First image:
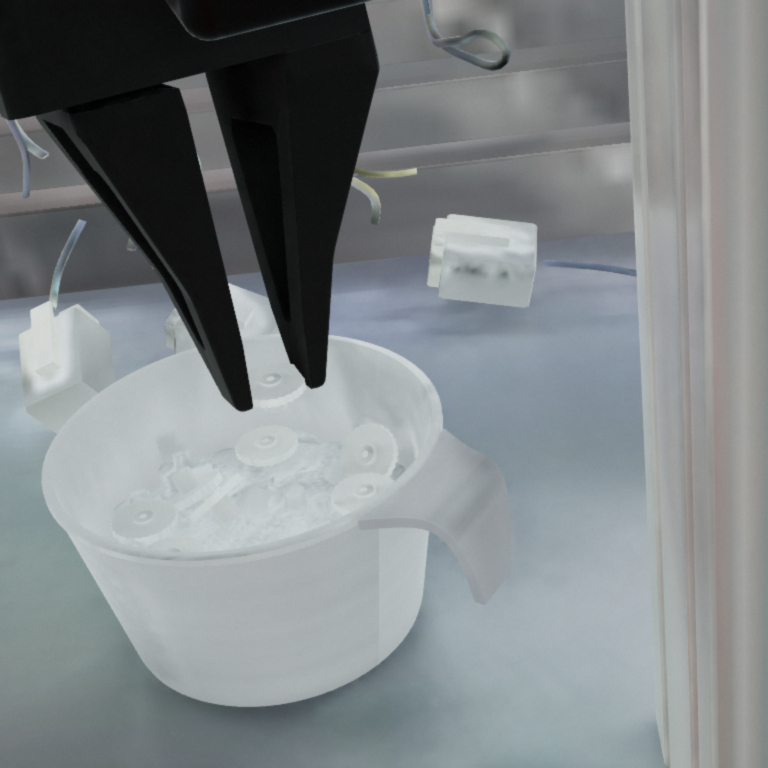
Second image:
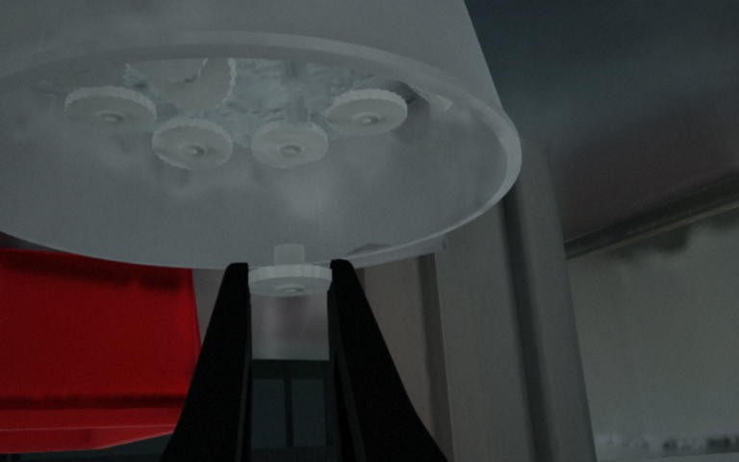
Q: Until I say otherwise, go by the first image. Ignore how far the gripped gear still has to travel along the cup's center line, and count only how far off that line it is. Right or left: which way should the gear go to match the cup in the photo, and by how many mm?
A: Left, 8.8 mm
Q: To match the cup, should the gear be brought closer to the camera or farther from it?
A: Farther
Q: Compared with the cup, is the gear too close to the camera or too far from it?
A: Too close
